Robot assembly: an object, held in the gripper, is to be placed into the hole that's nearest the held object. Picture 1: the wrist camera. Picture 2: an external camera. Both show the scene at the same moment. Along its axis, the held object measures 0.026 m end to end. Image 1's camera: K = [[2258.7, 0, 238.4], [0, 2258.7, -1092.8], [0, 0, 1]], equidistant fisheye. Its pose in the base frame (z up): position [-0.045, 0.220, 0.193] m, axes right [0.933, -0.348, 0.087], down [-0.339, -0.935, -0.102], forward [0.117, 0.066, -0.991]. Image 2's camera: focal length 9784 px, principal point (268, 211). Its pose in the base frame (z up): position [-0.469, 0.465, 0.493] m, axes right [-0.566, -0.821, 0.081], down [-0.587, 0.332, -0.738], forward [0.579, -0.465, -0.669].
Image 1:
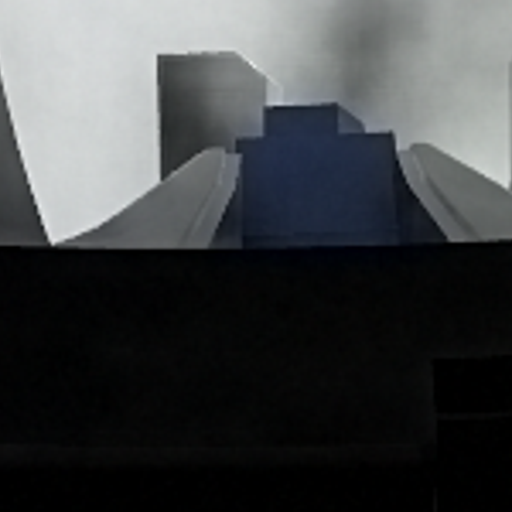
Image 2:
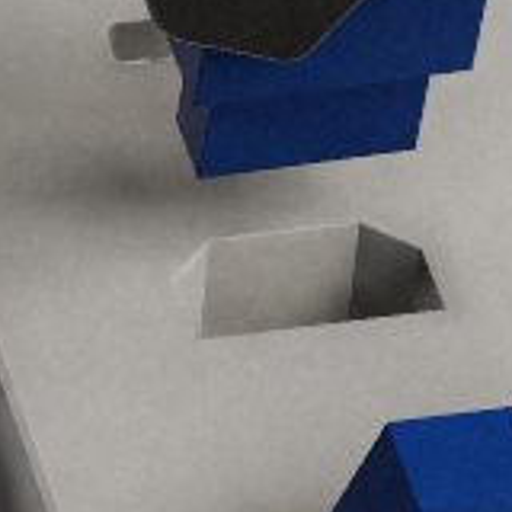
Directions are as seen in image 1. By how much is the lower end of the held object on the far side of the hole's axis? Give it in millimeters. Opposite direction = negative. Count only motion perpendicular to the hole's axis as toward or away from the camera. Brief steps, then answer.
Image 1: leading end at (317, 192), hole at (220, 150)
Image 2: leading end at (292, 124), hole at (303, 276)
Let g be the gap along the axis, d the offset away from image 1's camera, and s the offset to the right in image 1
s ≈ 7.0 mm
In image 1 it looks 5.0 mm out along the axis: 0.44 g + 0.9 d - 0.04 s = 5.0
In image 2 it looks 10.8 mm out along the axis: 0.74 g + 0.34 d + 0.58 s = 10.8
Solving: g = 8.3 mm, d = 1.8 mm
Answer: 1.8
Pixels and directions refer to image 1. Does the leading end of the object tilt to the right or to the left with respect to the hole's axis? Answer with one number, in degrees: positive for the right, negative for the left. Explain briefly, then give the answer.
Leading end at (317, 192)
10 mm back along its center line: (319, 249)
If it were straight, that would be at (333, 247)
The difference has a component of 13.5 px to the left
At about 13.09 px/mm, that's 13.5 / 13.09 = 1.0 mm
Its rear end leans asin(1.0 / 10) = 6° that way, so its leading end points to the right
Answer: 6
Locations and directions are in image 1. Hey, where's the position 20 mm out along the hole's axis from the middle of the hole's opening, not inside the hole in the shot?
(241, 258)
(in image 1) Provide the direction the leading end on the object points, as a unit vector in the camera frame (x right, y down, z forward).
[0.01, 0.08, 1.00]
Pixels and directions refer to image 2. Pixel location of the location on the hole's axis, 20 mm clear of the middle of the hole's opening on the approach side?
(326, 70)
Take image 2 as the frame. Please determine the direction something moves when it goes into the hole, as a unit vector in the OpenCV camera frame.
[-0.08, 0.74, 0.67]
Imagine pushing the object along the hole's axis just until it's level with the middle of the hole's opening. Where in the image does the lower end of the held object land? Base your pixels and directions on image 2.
(282, 210)
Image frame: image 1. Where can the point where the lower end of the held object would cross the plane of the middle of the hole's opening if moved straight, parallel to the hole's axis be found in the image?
(305, 149)
